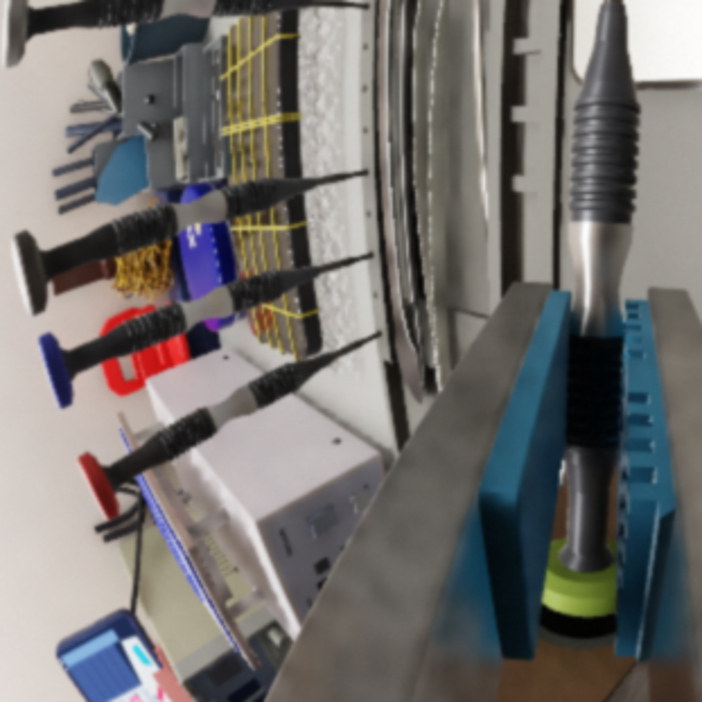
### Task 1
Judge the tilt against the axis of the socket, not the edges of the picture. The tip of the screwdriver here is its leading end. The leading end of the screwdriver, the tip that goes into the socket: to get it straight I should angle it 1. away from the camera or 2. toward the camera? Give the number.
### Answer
1
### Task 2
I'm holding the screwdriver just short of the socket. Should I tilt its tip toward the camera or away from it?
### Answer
Away from the camera.
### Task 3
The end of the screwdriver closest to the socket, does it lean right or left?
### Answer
It leans left.
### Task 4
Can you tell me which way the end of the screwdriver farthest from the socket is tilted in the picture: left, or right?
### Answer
Right
